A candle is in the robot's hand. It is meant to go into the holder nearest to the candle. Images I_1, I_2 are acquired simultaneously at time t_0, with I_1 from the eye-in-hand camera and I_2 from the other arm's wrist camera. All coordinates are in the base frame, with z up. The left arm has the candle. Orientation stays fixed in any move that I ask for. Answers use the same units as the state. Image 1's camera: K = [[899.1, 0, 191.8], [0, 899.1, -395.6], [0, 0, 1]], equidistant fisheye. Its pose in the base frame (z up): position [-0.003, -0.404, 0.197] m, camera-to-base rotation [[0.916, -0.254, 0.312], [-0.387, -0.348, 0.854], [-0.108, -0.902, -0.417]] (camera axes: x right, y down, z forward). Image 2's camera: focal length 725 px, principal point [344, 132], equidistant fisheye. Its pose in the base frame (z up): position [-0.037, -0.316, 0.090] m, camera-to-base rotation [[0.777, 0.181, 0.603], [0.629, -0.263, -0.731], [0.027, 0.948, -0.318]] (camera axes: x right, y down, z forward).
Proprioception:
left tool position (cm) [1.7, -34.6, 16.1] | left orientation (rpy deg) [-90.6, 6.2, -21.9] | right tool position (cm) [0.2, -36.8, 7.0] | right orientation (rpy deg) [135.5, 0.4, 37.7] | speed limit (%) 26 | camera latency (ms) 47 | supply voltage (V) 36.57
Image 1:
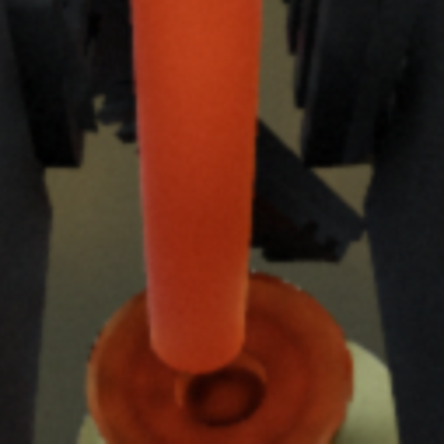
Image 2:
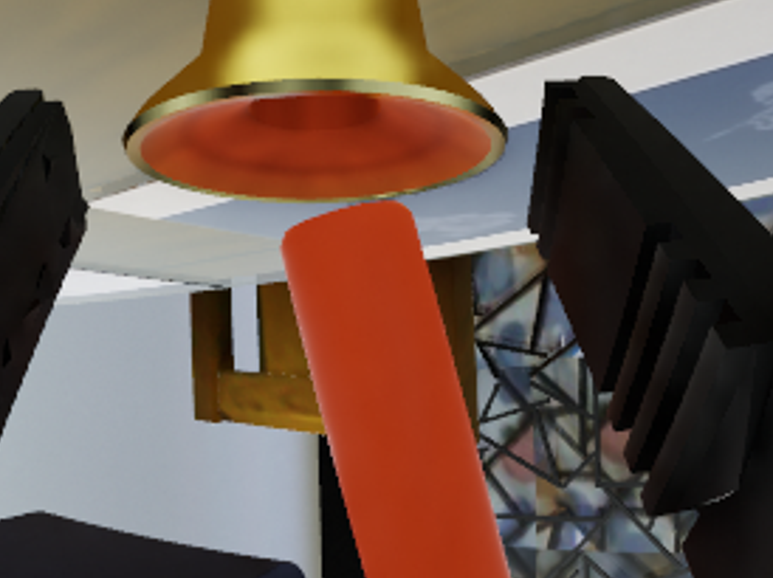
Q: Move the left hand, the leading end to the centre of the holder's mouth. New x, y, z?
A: [1.7, -35.0, 15.5]
